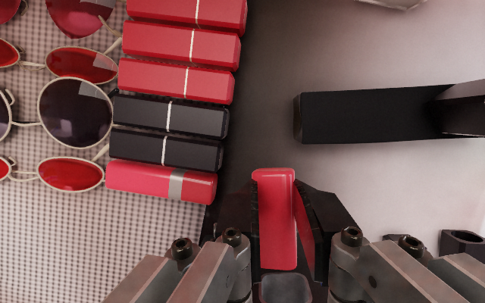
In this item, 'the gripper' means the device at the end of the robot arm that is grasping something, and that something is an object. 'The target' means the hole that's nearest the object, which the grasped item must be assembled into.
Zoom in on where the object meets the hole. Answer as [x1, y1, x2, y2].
[200, 113, 390, 303]
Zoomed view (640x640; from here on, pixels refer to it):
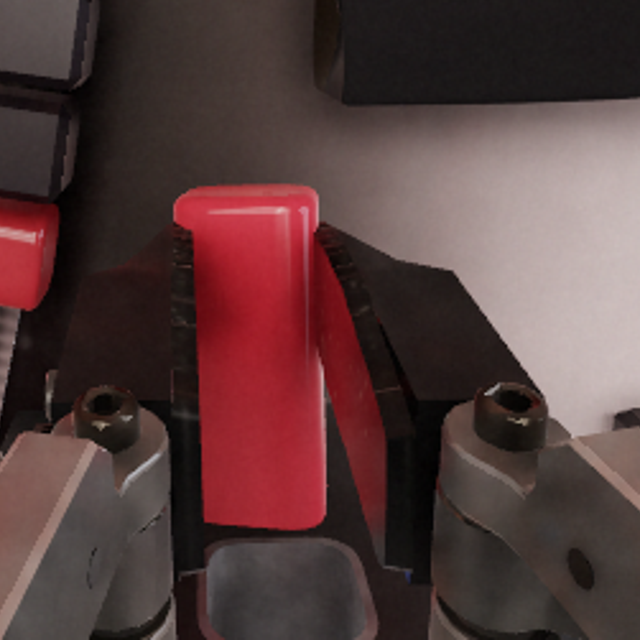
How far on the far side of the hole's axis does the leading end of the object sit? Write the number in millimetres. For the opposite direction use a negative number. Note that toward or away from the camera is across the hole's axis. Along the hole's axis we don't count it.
0
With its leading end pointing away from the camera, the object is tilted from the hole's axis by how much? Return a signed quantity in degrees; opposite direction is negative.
-6
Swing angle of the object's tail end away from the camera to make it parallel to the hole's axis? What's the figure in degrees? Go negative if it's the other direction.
-6
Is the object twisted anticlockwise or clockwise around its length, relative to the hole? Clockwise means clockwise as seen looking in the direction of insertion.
Clockwise
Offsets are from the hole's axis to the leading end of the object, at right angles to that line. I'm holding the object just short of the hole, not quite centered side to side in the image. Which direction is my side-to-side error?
Leftward.
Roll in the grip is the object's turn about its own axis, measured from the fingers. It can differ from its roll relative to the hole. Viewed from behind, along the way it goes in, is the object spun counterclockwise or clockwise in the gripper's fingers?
clockwise
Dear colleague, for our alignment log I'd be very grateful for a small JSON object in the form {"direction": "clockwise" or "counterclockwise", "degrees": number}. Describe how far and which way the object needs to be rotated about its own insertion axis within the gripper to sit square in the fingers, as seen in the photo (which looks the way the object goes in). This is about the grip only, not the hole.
{"direction": "counterclockwise", "degrees": 10}
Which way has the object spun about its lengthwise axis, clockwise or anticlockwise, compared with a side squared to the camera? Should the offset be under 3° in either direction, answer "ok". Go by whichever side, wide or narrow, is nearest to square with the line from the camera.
Clockwise
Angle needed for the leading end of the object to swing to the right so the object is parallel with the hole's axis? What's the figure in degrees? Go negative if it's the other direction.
1
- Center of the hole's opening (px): [282, 589]
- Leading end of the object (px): [256, 493]
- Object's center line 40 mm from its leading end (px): [248, 230]
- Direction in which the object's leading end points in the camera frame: [0.03, 1.00, 0.02]
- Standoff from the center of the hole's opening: 16 mm
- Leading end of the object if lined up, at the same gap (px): [278, 493]
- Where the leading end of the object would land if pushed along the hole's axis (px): [260, 588]
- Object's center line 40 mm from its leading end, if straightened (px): [245, 235]
